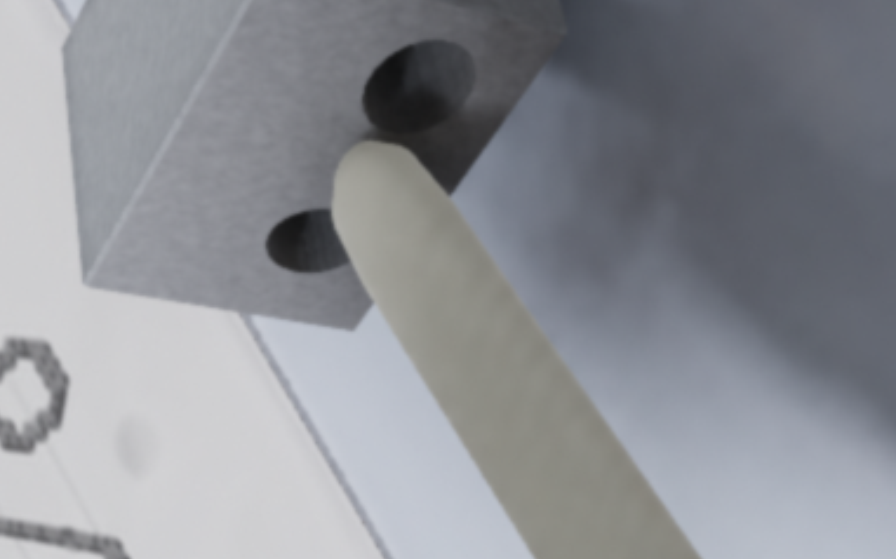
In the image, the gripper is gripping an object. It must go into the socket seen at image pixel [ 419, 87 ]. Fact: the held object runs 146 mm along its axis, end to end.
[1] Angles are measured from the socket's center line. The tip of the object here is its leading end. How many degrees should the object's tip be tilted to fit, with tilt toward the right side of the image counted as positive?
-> 15°
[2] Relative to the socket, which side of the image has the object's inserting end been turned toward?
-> Left
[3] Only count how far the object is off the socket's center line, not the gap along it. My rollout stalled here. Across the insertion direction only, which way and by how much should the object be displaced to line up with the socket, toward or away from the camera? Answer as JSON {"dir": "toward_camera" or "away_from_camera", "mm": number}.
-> {"dir": "toward_camera", "mm": 7.8}
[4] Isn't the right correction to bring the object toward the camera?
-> Yes
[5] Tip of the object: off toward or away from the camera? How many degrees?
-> Away, 12°
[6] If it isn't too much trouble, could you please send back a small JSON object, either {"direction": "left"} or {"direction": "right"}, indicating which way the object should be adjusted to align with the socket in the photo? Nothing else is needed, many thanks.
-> {"direction": "right"}
